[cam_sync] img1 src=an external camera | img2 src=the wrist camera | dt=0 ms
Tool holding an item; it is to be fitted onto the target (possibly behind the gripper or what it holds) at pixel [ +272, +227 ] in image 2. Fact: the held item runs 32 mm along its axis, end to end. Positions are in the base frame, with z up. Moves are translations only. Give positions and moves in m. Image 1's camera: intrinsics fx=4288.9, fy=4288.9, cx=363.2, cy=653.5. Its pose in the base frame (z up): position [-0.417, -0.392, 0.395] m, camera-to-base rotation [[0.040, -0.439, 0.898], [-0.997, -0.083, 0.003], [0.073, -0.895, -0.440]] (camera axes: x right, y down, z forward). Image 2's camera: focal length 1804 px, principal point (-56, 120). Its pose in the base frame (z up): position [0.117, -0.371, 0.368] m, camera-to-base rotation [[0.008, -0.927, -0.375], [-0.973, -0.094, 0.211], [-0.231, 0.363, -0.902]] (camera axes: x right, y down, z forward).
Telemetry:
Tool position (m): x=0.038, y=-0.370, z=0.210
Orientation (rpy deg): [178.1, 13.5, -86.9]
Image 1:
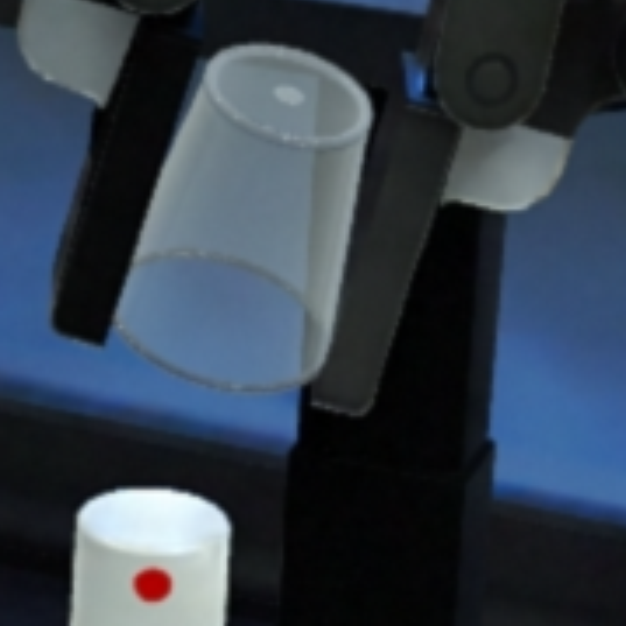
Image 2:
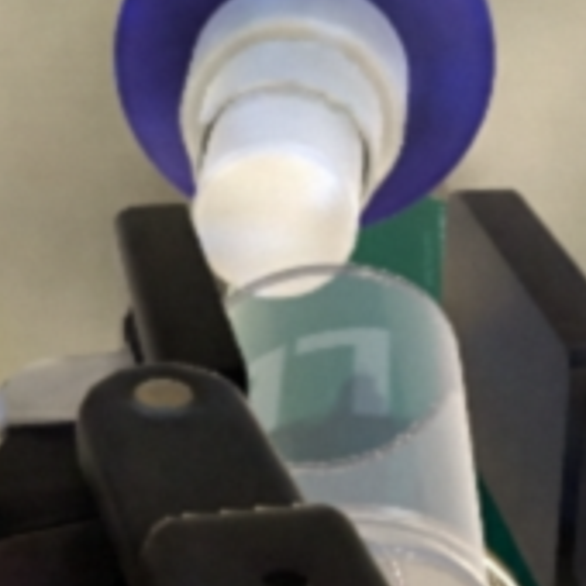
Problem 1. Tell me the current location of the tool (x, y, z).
x=0.038, y=-0.370, z=0.210
